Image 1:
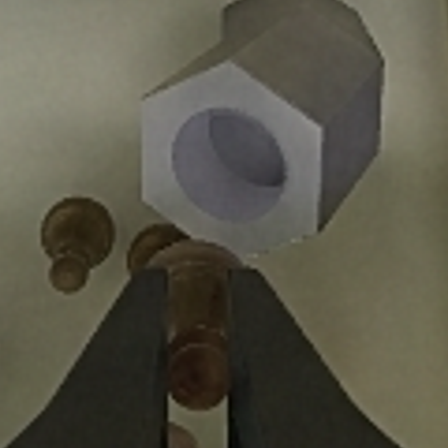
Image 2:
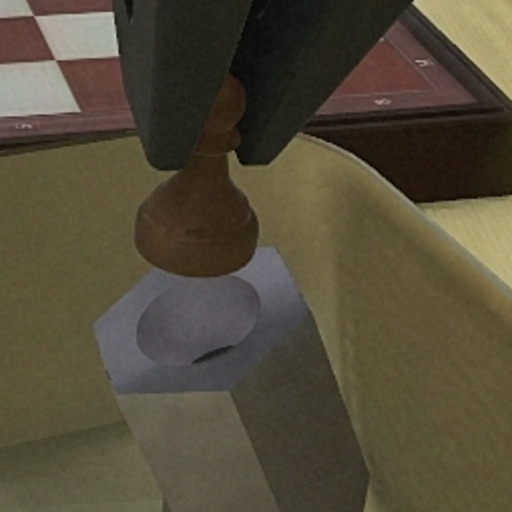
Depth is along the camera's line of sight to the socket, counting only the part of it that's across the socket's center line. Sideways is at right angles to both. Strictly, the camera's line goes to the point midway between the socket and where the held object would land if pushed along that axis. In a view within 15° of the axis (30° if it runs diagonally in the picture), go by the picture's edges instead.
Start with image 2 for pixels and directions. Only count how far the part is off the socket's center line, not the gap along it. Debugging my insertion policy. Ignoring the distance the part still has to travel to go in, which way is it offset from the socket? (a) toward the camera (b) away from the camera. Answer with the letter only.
a

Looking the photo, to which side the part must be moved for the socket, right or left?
Left

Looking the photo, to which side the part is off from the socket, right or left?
Right

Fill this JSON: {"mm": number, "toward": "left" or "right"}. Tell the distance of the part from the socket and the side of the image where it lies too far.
{"mm": 2.9, "toward": "right"}

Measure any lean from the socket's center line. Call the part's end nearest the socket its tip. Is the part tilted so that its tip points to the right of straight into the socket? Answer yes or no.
no

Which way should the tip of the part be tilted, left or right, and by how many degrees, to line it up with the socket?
Right, 23 degrees

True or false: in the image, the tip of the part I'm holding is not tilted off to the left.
False
